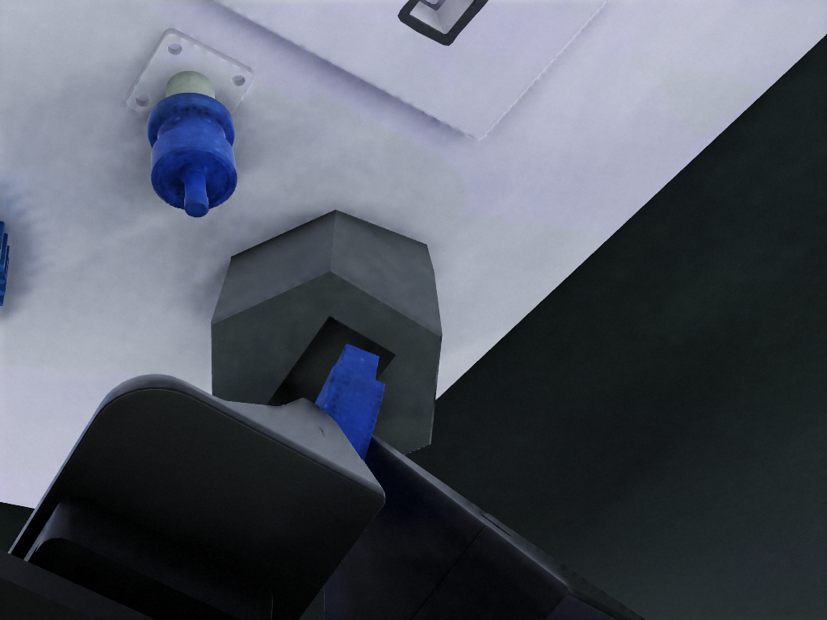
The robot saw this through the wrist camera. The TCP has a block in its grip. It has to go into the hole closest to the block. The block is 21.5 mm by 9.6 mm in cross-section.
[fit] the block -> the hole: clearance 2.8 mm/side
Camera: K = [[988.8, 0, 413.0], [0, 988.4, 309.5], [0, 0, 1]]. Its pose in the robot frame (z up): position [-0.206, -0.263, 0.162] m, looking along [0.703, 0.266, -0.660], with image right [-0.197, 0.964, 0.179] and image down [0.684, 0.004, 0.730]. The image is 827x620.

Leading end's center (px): (344, 385)
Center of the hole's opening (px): (324, 386)
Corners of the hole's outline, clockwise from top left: (329, 315), (396, 354), (320, 452), (255, 418)
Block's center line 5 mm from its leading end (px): (340, 402)
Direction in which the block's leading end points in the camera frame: [0.07, -0.56, 0.82]
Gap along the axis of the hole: 6 mm
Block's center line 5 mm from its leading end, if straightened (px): (343, 399)
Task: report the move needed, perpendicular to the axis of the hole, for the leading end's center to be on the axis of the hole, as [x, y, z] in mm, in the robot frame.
[4.2, -3.4, 0.7]
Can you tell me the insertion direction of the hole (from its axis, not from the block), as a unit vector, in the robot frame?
[0.33, 0.20, -0.92]
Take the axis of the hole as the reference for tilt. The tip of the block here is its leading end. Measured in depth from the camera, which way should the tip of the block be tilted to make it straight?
Away from the camera
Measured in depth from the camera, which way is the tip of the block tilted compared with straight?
Toward the camera
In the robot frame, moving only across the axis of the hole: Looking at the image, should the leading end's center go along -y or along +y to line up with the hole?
-y
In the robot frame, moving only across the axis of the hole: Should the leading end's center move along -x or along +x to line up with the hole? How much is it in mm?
+x, 4 mm
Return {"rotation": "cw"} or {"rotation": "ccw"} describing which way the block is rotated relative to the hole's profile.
{"rotation": "ccw"}
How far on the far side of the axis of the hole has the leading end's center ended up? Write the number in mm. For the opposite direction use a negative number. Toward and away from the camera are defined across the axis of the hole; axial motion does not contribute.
-4
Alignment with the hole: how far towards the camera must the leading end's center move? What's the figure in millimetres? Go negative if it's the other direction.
-4
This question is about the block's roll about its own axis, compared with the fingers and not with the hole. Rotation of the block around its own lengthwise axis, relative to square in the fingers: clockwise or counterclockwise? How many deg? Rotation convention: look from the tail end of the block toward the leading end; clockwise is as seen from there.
Counterclockwise, 10°
